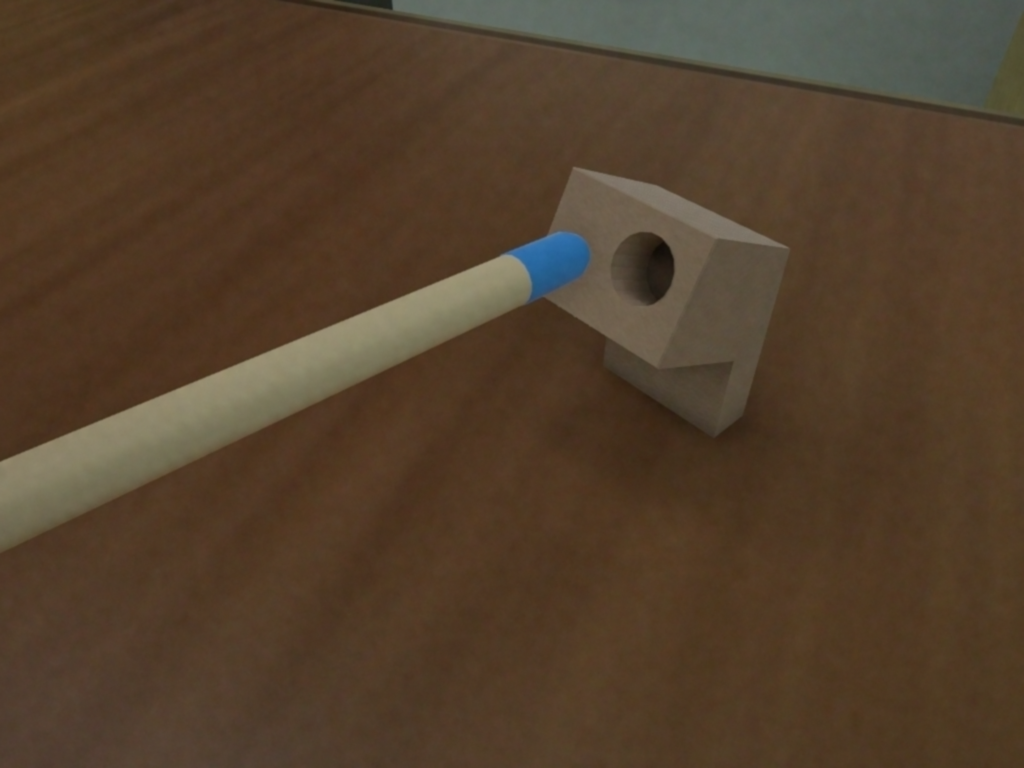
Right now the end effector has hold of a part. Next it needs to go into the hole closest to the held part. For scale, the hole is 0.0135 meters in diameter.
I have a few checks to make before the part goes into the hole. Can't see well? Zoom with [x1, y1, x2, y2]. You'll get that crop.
[390, 50, 800, 460]
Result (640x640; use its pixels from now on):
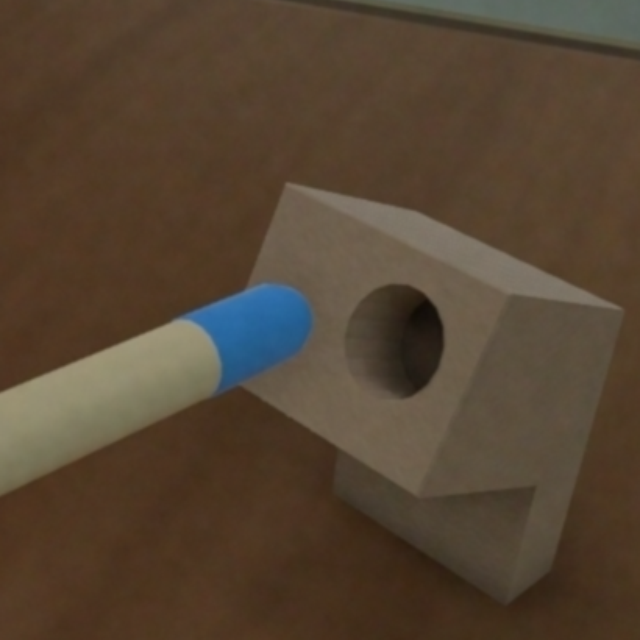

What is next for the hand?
Tilt the part's tail end 19.4 deg toward the top of the picture and 3.7 deg to the near side, pivoting on its leading end. Move the part 2.0 mm toward the bottom of the picture and 2.0 mm to the far side. Then slide it straight in.
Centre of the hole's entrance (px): (392, 342)
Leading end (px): (289, 315)
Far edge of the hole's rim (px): (343, 338)
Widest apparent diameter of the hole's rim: 118 px
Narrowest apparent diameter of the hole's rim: 99 px
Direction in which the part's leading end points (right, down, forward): [0.69, -0.38, 0.62]
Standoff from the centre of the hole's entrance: 22.9 mm
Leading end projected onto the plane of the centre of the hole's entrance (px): (409, 326)
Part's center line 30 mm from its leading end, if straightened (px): (73, 296)
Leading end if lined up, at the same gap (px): (272, 334)
